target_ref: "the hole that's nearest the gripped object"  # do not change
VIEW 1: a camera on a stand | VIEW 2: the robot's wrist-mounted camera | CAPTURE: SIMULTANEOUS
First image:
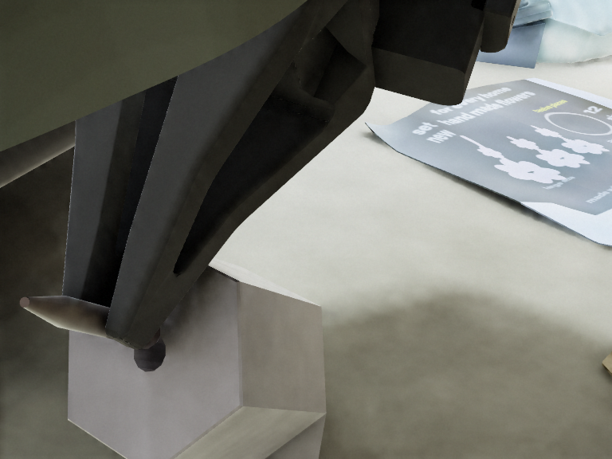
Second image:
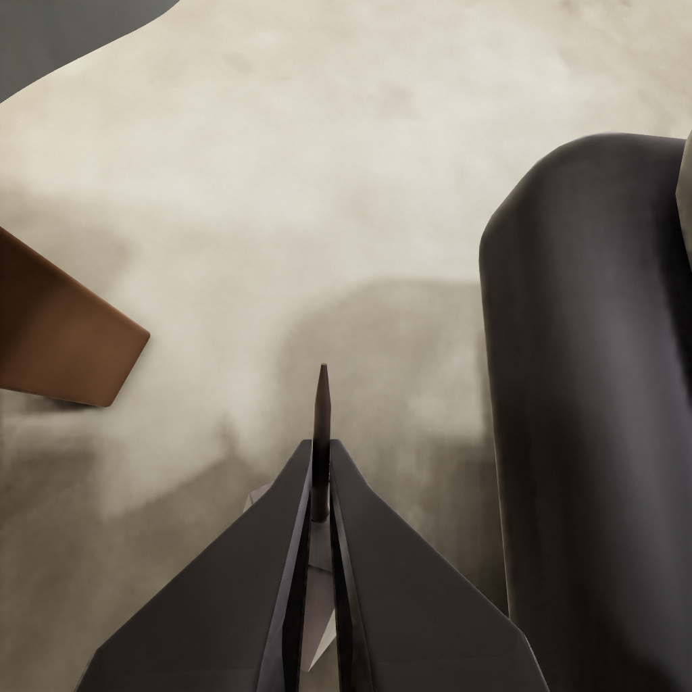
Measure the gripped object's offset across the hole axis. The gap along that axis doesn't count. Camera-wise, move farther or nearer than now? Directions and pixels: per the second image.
Farther

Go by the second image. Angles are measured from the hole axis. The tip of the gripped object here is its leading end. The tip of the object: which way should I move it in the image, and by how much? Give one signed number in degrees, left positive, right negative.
14°

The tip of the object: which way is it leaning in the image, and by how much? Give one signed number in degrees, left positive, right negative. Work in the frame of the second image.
-14°

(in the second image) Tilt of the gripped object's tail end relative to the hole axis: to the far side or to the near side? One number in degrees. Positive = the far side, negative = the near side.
-7

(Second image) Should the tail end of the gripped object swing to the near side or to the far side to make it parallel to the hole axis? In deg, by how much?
Far side, 7°
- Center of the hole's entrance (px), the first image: [149, 352]
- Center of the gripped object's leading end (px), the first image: [146, 332]
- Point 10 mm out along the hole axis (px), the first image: [119, 347]
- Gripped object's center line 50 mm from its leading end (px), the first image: [36, 304]
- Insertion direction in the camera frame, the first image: [0.44, 0.20, 0.88]
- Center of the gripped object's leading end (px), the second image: [319, 514]
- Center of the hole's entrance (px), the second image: [316, 514]
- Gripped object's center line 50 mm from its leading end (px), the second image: [323, 377]
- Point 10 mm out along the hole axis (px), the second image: [325, 490]
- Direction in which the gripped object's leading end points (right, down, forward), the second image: [-0.05, 0.94, 0.33]
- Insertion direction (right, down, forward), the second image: [-0.31, 0.92, 0.24]
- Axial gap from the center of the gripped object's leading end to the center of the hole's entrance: 3.3 mm
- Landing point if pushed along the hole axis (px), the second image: [316, 522]
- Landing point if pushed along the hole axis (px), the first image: [156, 334]
